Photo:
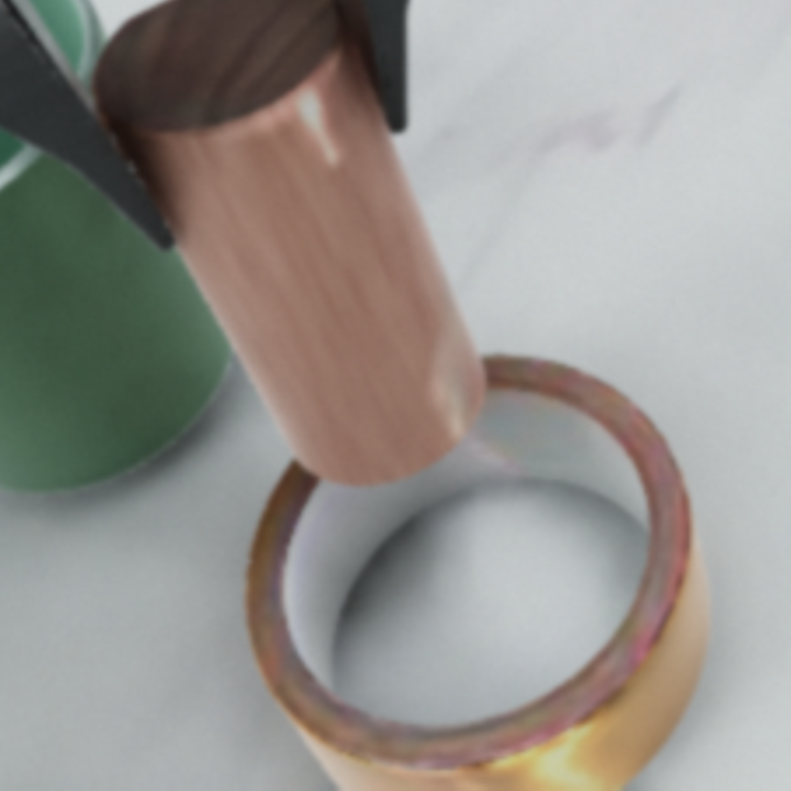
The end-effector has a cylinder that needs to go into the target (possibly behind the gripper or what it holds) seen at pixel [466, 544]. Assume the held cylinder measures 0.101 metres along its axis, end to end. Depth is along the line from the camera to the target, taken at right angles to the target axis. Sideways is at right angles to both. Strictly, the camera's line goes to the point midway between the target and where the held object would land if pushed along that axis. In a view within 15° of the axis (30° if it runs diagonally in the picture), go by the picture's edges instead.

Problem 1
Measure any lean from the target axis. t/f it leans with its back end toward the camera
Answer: false
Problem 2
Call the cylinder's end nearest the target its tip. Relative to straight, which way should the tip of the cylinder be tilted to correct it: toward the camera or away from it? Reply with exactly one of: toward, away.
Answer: away
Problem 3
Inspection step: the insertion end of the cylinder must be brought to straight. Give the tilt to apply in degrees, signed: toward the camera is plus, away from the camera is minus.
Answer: -4°
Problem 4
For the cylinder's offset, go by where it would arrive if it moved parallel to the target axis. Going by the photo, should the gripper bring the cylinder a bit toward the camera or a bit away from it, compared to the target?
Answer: A bit toward the camera, 30.6 mm.
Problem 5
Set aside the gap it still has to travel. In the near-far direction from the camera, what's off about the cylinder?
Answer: It's too far from the camera.
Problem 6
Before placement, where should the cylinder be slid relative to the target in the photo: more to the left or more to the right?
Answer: It should be slid more to the right.
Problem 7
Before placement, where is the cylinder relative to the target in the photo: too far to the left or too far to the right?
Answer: It's too far to the left.
